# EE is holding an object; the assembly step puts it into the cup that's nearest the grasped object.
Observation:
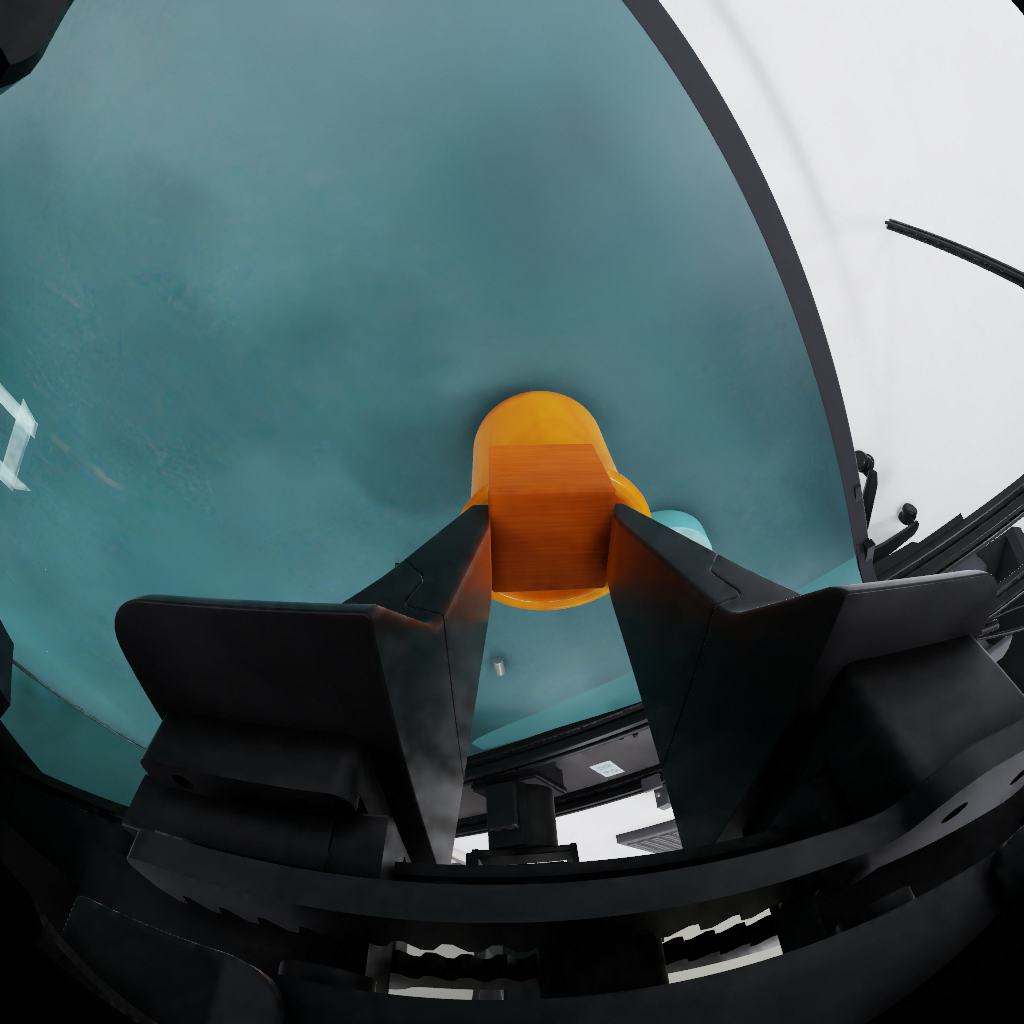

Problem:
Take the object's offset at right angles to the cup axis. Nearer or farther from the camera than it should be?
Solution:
nearer
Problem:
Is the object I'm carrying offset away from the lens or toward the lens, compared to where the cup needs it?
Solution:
It's offset toward the lens.
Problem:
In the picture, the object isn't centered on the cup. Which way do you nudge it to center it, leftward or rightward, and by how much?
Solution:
Rightward, 1.3 mm
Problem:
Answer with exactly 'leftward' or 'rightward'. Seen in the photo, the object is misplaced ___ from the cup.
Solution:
leftward
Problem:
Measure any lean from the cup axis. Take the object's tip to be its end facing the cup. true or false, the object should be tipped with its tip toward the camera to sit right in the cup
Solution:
true
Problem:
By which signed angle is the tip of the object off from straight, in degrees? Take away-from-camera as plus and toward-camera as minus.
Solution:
+11°
